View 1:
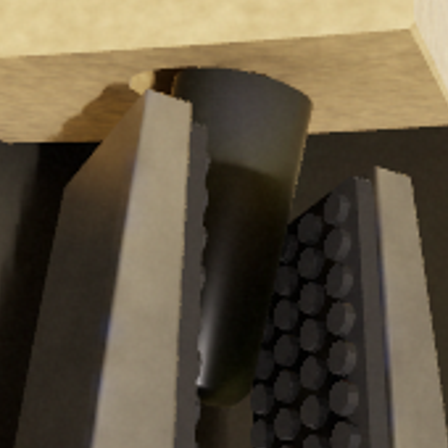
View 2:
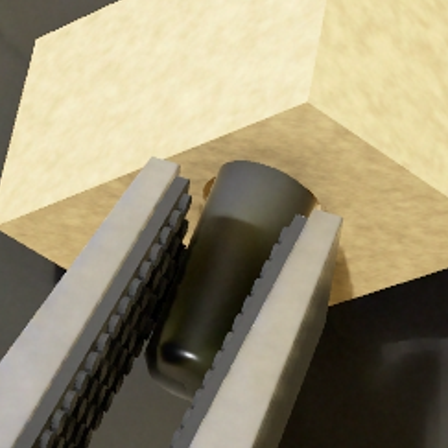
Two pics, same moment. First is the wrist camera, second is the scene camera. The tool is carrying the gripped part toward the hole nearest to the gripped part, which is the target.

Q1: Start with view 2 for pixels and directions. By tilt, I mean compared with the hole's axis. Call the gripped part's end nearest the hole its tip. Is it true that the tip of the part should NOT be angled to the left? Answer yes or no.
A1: no

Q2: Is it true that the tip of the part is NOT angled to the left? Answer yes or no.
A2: yes

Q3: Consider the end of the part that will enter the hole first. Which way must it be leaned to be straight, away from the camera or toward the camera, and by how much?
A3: Away from the camera, 2.5°

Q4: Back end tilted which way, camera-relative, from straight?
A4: Away from the camera.

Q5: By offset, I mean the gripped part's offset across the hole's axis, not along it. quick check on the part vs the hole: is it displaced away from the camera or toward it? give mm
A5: toward the camera, 7.5 mm
